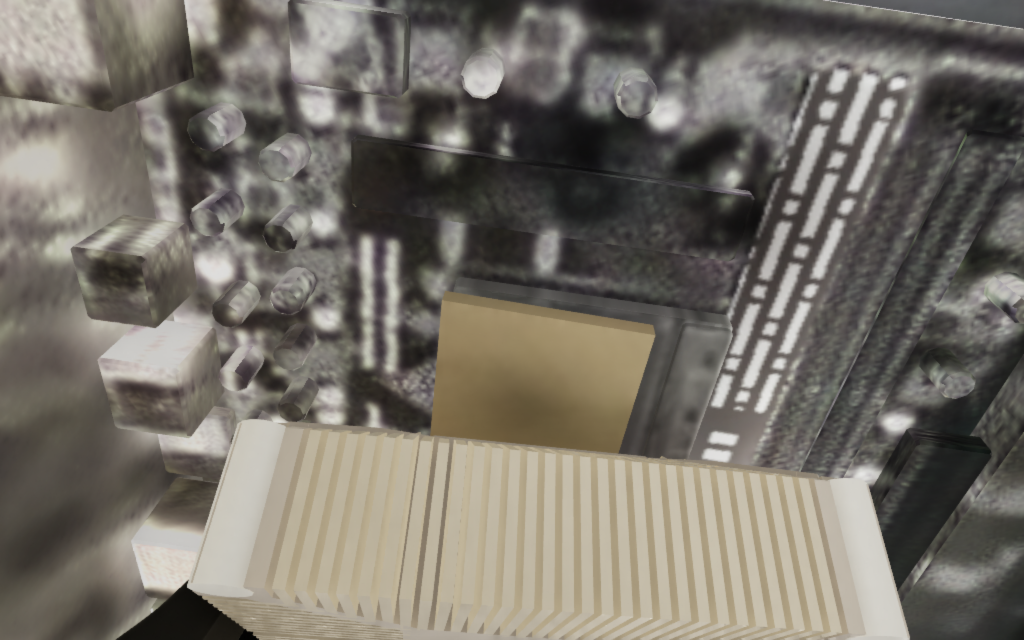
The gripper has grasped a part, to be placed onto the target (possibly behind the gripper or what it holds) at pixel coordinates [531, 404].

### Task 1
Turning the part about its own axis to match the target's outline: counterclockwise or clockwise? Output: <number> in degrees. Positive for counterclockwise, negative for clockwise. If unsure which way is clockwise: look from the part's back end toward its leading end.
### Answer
1
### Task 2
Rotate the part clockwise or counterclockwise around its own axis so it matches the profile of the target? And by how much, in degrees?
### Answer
Counterclockwise, 1°
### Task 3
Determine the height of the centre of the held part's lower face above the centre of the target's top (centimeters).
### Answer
2.15 cm
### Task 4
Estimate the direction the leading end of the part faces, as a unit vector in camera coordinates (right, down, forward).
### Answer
[0.05, -0.83, 0.56]
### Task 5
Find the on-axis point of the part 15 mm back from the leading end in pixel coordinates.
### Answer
(522, 573)
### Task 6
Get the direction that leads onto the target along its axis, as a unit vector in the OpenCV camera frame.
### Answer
[0.07, -0.51, 0.85]
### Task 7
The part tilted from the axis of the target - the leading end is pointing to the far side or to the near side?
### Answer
Near side
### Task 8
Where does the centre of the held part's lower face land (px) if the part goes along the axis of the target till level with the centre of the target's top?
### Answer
(531, 401)
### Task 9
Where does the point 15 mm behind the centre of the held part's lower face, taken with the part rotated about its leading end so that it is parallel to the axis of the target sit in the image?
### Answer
(520, 553)
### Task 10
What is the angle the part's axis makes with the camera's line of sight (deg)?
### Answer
70°
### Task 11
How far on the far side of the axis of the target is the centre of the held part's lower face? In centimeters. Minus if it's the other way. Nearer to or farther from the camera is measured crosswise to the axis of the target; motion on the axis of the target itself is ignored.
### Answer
-0.08
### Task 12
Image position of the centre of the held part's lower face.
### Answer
(525, 480)
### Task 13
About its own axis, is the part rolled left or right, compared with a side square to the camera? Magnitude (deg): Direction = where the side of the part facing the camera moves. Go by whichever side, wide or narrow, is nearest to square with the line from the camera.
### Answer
Right, 8°
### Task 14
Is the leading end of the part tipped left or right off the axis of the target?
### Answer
Left
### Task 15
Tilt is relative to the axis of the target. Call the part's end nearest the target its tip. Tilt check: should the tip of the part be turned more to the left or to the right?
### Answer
right
